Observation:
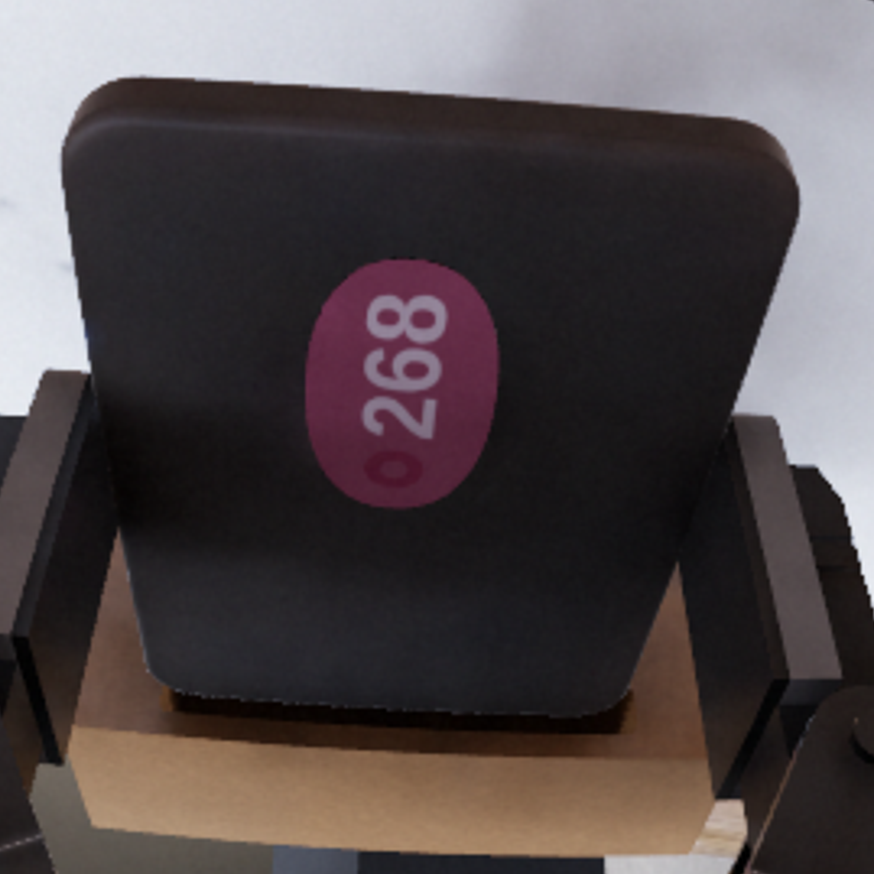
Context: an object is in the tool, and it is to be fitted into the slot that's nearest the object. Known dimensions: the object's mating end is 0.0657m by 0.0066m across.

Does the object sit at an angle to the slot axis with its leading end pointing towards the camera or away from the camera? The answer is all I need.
Away

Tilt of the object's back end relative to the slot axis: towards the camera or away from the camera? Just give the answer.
Towards

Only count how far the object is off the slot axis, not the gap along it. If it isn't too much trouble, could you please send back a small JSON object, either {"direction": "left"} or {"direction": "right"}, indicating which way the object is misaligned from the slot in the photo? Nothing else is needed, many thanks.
{"direction": "left"}

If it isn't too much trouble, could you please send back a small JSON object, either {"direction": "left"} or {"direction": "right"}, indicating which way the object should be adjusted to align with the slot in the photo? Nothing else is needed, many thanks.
{"direction": "right"}

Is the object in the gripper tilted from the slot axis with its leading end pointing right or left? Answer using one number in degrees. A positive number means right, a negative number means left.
0
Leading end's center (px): (386, 691)
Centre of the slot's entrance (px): (399, 703)
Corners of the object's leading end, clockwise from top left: (177, 657), (597, 679), (600, 719), (171, 696)
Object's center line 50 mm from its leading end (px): (405, 470)
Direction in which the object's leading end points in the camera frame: [-0.08, 0.74, 0.67]
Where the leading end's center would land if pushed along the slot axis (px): (386, 699)
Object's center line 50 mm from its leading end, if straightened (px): (404, 449)
